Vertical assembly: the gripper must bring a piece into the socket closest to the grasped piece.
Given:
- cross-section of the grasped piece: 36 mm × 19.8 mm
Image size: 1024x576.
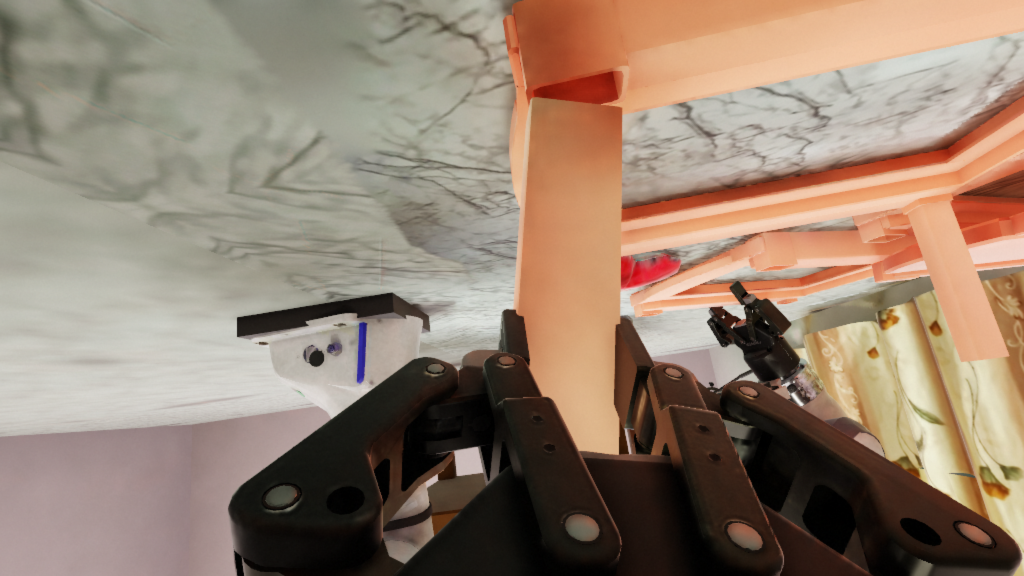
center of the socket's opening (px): [577, 94]
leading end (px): [572, 117]
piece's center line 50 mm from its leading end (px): [567, 233]
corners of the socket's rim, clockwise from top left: [529, 89], [624, 68], [621, 100], [535, 118]
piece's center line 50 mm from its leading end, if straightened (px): [594, 233]
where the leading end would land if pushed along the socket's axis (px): [568, 96]

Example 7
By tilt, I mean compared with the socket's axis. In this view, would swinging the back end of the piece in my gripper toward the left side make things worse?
Yes

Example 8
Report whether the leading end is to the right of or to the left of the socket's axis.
left

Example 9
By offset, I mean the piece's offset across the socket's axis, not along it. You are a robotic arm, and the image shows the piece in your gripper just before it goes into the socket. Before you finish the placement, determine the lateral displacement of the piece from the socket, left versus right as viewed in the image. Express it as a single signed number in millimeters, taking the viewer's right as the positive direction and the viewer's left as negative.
-4 mm

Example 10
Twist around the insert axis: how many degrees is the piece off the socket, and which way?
14°, clockwise

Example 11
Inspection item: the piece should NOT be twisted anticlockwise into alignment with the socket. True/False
False

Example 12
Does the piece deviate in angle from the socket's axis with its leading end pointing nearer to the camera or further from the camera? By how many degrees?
further, 4 degrees

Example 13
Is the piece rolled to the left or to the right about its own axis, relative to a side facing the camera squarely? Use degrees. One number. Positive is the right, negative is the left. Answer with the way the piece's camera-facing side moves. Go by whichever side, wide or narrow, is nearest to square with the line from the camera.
10
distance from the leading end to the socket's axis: 4 mm
